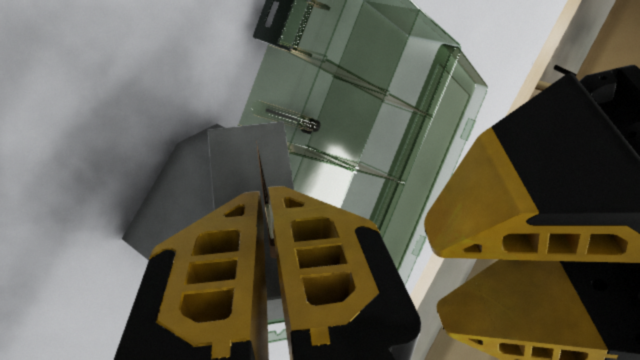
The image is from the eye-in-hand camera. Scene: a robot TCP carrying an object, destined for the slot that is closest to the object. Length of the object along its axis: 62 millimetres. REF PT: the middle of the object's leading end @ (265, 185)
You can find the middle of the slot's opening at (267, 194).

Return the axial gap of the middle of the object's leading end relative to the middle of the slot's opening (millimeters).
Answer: 8.0 mm
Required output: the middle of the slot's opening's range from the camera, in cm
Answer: 20.3 cm
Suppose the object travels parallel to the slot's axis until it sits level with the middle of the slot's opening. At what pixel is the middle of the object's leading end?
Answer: (266, 194)
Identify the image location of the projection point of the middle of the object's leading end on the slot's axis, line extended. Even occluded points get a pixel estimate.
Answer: (266, 184)
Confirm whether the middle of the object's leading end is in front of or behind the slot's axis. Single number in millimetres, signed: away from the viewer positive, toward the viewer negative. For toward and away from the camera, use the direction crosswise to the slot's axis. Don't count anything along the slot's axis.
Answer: -0.1
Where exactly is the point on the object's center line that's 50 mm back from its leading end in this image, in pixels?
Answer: (259, 142)
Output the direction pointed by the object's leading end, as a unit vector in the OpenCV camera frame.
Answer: [-0.07, 0.24, 0.97]
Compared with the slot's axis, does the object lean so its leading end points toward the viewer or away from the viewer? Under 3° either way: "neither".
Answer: away
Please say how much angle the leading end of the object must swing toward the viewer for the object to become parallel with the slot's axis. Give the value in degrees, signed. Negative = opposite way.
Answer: +14
